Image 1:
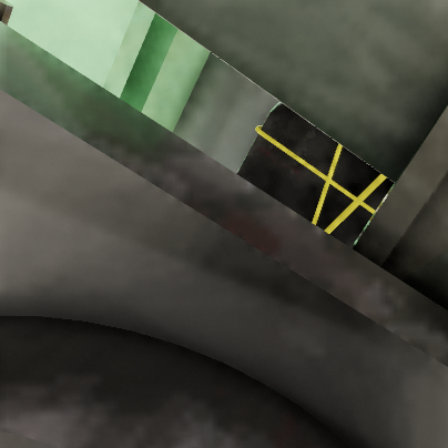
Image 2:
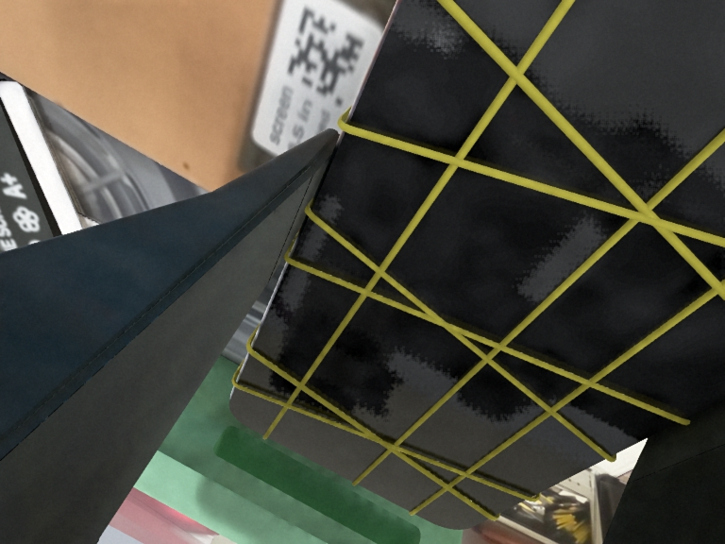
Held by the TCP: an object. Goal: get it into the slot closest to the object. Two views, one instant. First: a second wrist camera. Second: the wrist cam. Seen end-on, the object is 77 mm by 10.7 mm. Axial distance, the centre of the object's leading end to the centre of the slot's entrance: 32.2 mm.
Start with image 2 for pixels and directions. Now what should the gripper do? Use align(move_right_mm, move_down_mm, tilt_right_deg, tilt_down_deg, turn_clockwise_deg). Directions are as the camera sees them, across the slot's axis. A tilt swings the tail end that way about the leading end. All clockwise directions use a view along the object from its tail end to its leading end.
align(2.8, -2.8, -1, 1, 2)
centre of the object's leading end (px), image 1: [220, 199]
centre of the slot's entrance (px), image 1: [116, 138]
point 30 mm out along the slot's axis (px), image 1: [216, 198]
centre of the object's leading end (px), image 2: [344, 464]
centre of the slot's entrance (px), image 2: [319, 492]
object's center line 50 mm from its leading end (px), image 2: [429, 377]
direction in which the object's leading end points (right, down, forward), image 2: [-0.39, 0.65, 0.65]
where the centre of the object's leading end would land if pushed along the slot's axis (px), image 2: [310, 499]
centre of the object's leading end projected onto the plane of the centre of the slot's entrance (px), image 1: [109, 133]
